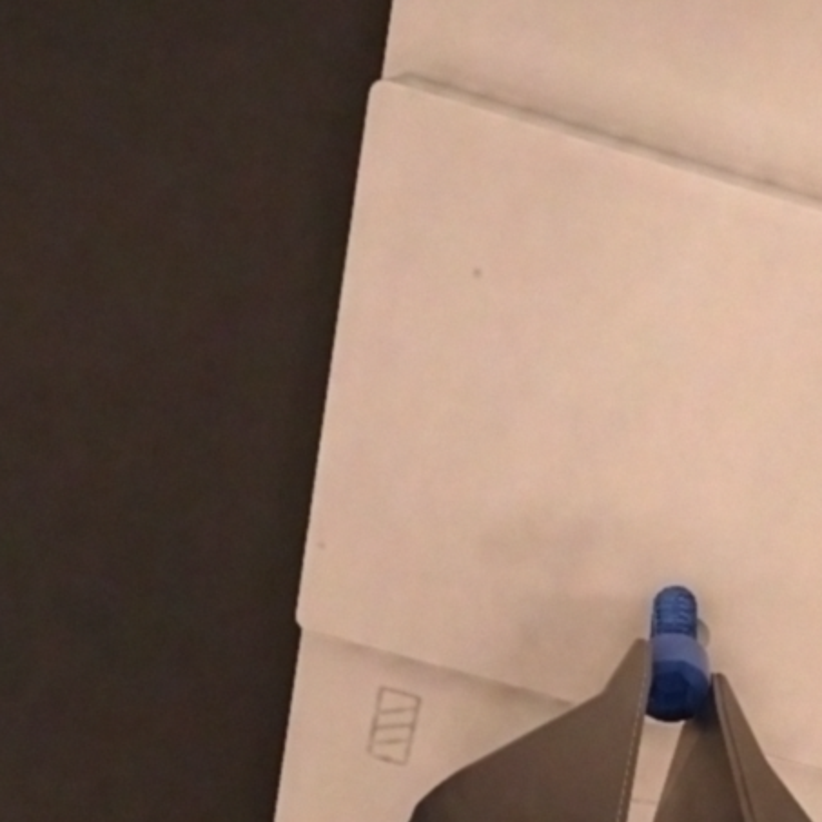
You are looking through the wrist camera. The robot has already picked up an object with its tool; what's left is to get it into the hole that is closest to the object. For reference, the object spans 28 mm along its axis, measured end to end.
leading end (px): (675, 604)
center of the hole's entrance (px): (686, 636)
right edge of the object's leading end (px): (697, 607)
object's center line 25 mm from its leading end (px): (672, 680)
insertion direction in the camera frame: [0.07, -0.43, 0.90]
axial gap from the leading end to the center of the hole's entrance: 2.1 mm
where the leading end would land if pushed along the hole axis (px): (676, 599)
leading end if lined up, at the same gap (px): (685, 642)
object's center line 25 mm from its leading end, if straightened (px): (665, 682)

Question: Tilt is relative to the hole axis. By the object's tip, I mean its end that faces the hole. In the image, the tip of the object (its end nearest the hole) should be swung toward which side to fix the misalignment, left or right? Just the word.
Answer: right

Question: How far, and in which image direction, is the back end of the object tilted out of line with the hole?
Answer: 2.4° to the right

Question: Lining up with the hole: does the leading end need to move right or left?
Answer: right

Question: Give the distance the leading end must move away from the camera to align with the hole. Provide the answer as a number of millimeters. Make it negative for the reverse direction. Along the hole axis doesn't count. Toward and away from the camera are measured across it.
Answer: 8.0

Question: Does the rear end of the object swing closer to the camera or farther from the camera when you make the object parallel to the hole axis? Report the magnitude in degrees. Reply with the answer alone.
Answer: farther, 0.9°
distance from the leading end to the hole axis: 8.5 mm
